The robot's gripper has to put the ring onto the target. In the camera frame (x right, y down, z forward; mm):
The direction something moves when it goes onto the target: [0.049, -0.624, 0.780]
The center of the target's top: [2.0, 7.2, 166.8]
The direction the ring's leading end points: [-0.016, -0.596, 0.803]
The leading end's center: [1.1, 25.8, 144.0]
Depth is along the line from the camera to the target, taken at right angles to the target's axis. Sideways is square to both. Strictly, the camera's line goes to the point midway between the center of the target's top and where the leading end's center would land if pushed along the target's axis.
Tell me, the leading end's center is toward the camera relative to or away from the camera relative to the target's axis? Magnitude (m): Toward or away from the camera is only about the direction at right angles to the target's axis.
away, 0.0003 m
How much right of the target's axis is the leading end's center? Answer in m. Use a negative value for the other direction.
0.0005
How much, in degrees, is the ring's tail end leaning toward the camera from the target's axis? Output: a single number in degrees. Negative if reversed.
2
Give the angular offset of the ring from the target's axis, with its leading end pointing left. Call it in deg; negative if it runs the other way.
4
